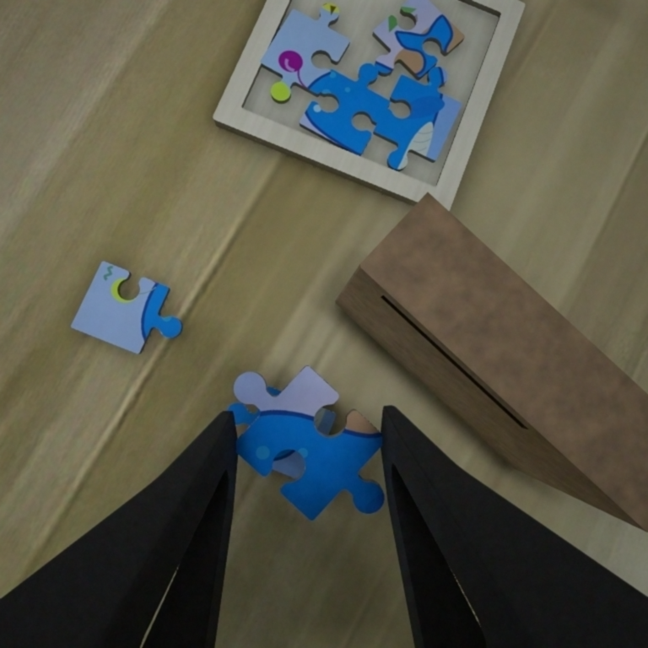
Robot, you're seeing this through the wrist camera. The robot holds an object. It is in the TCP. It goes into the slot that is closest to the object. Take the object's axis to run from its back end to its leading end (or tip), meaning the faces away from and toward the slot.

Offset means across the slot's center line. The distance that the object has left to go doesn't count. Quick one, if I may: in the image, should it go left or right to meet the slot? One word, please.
right
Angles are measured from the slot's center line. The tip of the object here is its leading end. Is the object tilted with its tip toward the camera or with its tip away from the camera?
It's tilted 5° with its tip toward the camera.
